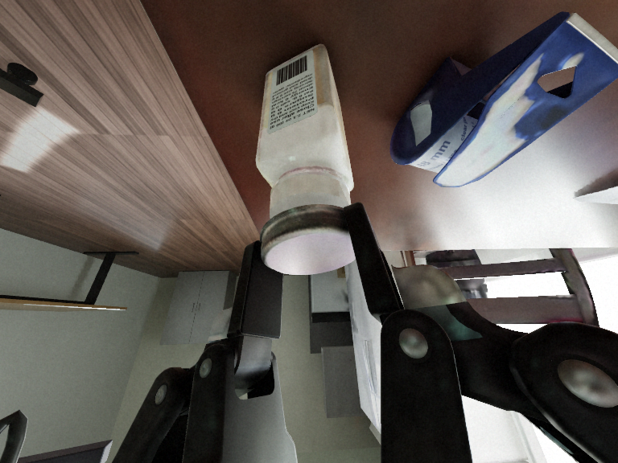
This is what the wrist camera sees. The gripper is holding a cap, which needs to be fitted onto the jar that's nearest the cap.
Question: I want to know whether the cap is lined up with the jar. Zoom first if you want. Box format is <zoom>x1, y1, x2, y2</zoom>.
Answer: <zoom>230, 130, 410, 310</zoom>
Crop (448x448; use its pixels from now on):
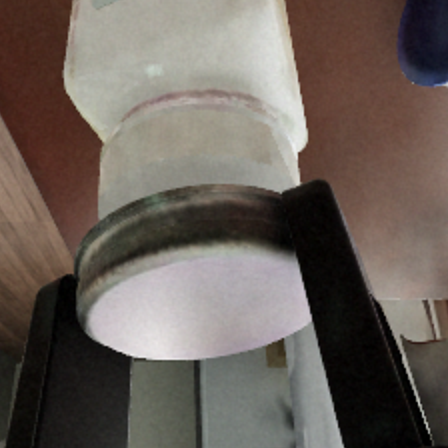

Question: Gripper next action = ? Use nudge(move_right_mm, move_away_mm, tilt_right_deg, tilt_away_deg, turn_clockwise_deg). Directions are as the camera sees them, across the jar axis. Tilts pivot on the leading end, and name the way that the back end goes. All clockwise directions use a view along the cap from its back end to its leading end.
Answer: nudge(0.3, 0.3, -4, 7, 0)
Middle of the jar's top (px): (199, 216)
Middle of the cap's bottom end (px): (200, 263)
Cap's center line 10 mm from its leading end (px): (206, 313)
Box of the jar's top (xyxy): [98, 154, 301, 258]
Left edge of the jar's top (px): (98, 220)
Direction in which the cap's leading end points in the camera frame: [-0.10, -0.84, 0.53]

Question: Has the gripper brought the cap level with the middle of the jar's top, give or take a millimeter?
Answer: No
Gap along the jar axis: 9.9 mm
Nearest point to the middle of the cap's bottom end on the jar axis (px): (201, 263)
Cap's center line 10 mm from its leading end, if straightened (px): (202, 316)
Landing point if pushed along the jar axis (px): (198, 215)
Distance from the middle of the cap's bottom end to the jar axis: 0.4 mm
